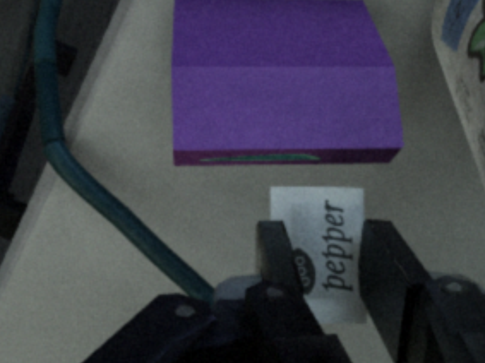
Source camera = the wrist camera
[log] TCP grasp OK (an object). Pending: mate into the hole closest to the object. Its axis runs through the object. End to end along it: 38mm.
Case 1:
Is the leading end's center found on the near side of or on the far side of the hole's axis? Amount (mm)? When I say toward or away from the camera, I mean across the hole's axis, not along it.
9.9 mm to the far side
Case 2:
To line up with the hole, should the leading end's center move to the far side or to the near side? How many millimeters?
9.9 mm to the near side
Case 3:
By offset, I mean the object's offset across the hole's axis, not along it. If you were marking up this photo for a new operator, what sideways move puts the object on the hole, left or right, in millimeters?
Left, 14.9 mm
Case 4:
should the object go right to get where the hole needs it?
no
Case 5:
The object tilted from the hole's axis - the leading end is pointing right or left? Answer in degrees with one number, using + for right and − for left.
+3
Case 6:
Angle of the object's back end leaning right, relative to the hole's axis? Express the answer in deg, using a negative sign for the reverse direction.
-3
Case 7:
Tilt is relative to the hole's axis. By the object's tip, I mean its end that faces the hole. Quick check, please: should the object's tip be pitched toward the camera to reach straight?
No
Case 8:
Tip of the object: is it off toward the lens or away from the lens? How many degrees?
Toward the lens, 6°
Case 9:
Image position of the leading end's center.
(317,187)
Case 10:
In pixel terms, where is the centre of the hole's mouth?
(261,157)
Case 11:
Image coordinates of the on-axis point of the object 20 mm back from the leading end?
(318,257)
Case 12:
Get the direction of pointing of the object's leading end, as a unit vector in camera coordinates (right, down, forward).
[0.00, -0.99, 0.14]
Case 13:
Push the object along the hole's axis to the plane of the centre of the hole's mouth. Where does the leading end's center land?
(315,165)
